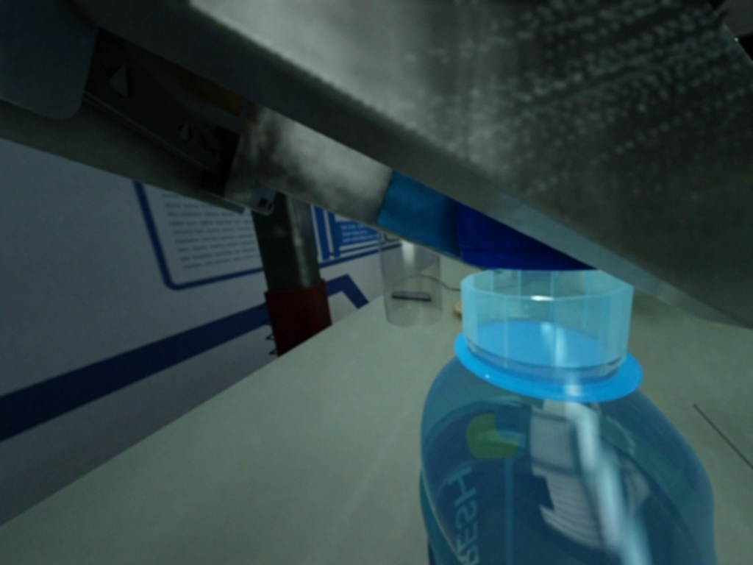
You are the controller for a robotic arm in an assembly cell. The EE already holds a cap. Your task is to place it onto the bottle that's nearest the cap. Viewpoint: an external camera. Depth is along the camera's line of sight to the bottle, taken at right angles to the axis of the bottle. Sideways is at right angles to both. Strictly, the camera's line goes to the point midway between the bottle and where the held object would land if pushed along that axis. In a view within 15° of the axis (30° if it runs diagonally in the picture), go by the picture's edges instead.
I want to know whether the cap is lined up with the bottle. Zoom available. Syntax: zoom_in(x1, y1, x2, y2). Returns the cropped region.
zoom_in(323, 0, 753, 430)
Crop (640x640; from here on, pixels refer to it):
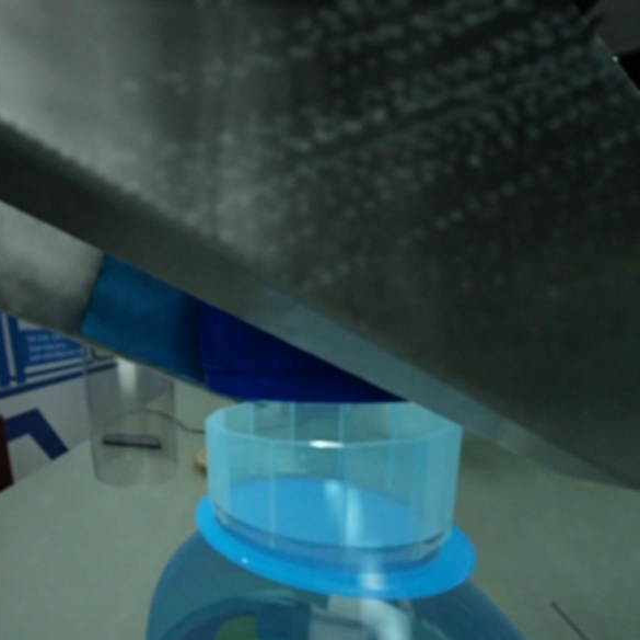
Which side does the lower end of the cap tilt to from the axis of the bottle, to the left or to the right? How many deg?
1 degree left
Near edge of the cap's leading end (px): (338, 405)
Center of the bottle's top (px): (313, 416)
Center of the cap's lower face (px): (335, 382)
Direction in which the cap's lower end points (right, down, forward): [0.09, 0.98, 0.20]
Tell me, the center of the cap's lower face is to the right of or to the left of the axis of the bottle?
Right
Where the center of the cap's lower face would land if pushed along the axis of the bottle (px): (333, 418)
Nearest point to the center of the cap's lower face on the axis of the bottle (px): (314, 382)
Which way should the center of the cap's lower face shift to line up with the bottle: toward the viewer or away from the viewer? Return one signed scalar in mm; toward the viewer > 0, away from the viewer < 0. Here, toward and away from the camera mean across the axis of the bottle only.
-1.4
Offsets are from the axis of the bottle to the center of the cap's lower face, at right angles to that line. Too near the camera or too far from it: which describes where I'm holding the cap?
Too near the camera.
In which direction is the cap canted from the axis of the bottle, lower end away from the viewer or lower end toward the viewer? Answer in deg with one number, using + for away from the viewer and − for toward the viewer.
-1
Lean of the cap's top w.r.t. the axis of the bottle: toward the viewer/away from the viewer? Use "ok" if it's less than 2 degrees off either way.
ok
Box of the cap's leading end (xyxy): [205, 369, 532, 405]
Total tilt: 1 degree
